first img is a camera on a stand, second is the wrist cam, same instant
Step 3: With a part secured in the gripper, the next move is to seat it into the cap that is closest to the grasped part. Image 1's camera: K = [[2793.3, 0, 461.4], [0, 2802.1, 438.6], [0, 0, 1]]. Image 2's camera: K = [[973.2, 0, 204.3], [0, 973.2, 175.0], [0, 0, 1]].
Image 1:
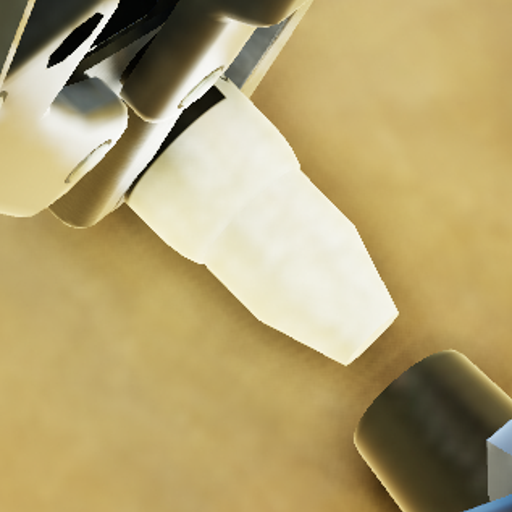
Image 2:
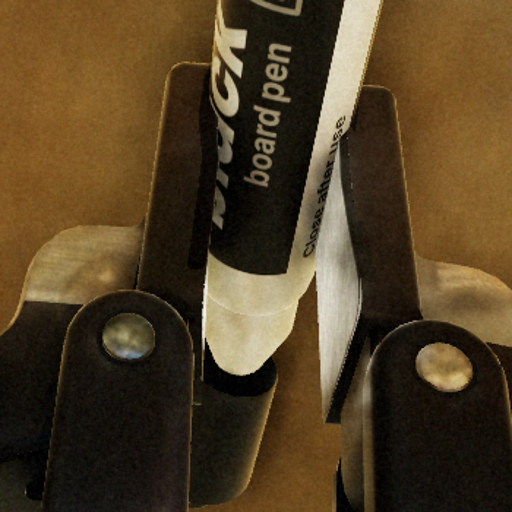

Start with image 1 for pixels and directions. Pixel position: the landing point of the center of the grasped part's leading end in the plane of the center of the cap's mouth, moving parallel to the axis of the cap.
[410, 381]
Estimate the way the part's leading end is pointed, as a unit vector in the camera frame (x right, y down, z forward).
[0.70, 0.71, -0.04]
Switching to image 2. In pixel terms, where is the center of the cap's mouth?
[232, 364]
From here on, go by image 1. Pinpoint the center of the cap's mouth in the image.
[408, 400]
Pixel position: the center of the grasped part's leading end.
[371, 339]
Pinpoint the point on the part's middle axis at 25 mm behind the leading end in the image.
[209, 173]
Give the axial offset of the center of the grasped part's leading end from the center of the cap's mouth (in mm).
6.5 mm
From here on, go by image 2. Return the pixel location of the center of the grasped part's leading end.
[238, 353]
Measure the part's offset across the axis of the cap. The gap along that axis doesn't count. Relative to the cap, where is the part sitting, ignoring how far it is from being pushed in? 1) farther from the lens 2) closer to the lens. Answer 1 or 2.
2
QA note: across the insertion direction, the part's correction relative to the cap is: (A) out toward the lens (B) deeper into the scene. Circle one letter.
B
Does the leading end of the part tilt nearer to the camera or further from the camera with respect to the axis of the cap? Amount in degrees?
further, 13.5 degrees
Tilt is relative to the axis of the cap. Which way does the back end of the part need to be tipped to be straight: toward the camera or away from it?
The back end needs to be tipped away from the camera.
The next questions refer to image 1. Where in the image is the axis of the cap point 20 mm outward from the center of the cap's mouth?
[293, 272]
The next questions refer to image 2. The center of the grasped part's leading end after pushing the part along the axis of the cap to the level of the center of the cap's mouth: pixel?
[227, 383]
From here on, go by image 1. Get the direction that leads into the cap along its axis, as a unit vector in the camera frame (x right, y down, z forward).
[0.64, 0.71, -0.29]
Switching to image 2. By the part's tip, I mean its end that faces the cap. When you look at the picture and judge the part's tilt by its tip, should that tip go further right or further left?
The tip should go further left.
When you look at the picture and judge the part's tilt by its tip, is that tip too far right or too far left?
The tip is too far right.
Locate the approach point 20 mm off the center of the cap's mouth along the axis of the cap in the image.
[266, 269]
